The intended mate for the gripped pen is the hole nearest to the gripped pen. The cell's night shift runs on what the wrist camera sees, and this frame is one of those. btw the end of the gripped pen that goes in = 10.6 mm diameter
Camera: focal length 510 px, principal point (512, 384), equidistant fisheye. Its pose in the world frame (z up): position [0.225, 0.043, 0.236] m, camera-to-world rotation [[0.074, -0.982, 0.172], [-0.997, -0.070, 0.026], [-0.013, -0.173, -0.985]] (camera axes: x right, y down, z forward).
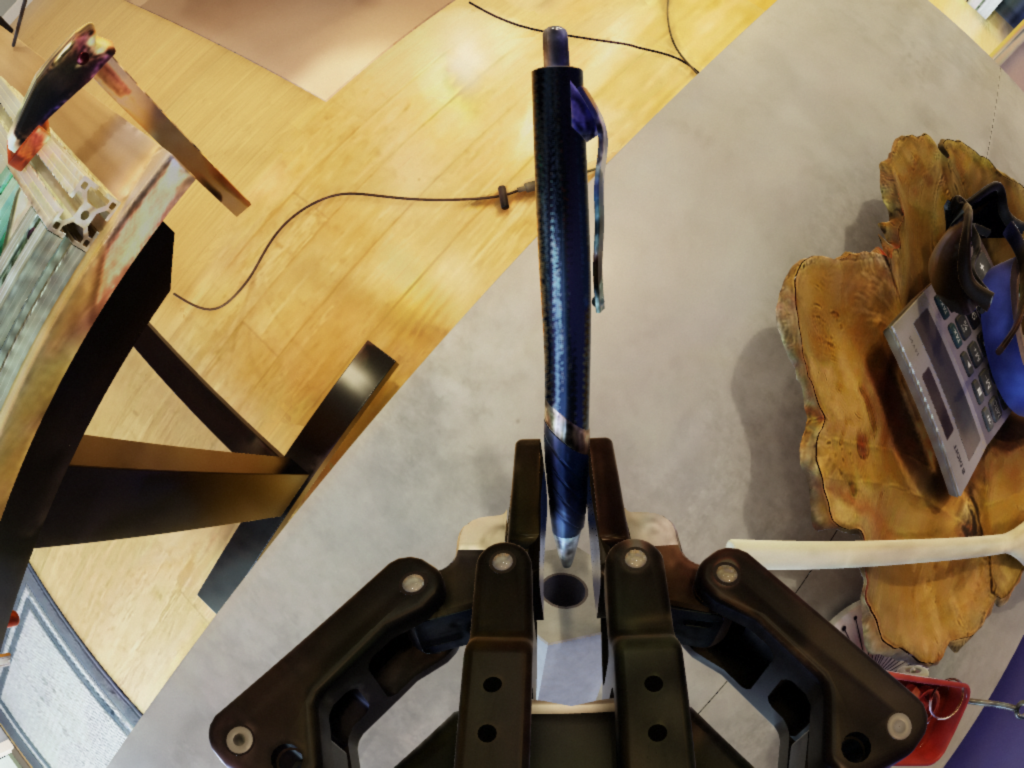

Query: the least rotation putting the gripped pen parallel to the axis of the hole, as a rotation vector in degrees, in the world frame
[3, 0, -5]
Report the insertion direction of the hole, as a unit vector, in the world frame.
[-0.82, 0.00, -0.57]
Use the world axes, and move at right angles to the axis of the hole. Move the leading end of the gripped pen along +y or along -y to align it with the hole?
+y
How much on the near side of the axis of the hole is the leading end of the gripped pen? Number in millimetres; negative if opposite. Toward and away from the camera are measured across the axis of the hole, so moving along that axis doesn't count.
-7.0
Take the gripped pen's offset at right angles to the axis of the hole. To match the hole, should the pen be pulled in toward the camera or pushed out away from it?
Pulled in
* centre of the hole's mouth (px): (563, 590)
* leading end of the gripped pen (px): (566, 564)
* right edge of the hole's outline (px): (585, 593)
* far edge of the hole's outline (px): (566, 575)
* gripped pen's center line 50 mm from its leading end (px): (567, 423)
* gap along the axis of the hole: 4.2 mm
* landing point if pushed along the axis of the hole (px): (565, 574)
